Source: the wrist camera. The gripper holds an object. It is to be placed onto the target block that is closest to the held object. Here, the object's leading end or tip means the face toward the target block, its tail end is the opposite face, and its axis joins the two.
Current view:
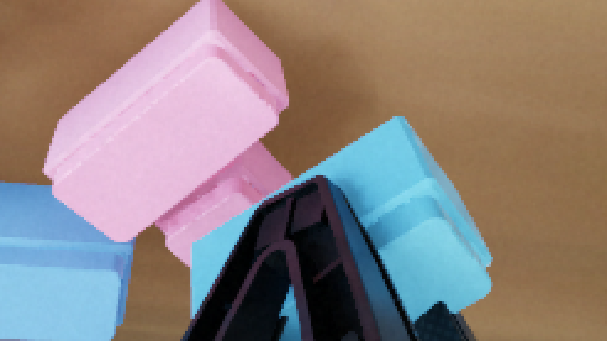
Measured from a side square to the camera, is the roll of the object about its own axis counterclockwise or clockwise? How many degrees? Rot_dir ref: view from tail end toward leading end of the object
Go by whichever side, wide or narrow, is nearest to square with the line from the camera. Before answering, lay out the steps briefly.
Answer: Across its leading end, its midline runs from (224, 280) to (430, 153)
Square to the camera, that would run from (205, 251) to (443, 185)
So it's rolled about 21° counterclockwise
Answer: Counterclockwise, 21 degrees

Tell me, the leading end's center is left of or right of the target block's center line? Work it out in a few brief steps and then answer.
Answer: Leading end at (325, 218), target block at (165, 155)
Gap along the axis ≈ 9.5 mm
Pushed straight on, it lands at (316, 181)
Its miss has a component of 148.1 px right
Scale that way ≈ 5.92 px/mm
Offset = 148.1 / 5.92 = 25.0 mm
Answer: Right

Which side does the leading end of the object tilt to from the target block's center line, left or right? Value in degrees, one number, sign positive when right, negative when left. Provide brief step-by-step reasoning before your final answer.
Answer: Leading end at (325, 218)
10 mm back along its center line: (337, 264)
If it were straight, that would be at (336, 263)
The difference has a component of 1.1 px right
At about 6.66 px/mm, that's 1.1 / 6.66 = 0.2 mm
Its tail end leans asin(0.2 / 10) = 1° that way, so its leading end points left
Answer: -1

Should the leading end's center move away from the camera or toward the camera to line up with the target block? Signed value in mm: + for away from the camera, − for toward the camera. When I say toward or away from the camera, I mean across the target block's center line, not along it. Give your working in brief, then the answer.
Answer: Leading end at (325, 218), target block at (165, 155)
Gap along the axis ≈ 9.5 mm
Pushed straight on, it lands at (316, 181)
Its miss has a component of 42.9 px away from the camera
Scale that way ≈ 4.84 px/mm
Offset = 42.9 / 4.84 = 8.9 mm
Answer: -8.9

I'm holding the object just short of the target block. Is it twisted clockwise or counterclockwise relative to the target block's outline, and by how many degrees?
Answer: Clockwise, 7 degrees.

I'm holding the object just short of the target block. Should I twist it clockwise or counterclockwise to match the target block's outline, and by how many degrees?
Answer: Counterclockwise, 7 degrees.

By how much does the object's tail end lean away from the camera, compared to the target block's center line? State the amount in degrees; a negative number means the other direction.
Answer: 1
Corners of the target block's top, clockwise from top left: (44, 191), (213, 51), (285, 120), (121, 249)
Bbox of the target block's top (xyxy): [44, 51, 285, 249]
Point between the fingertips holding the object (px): (340, 248)
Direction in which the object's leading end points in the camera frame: [-0.14, -0.41, 0.90]
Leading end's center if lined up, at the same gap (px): (162, 193)
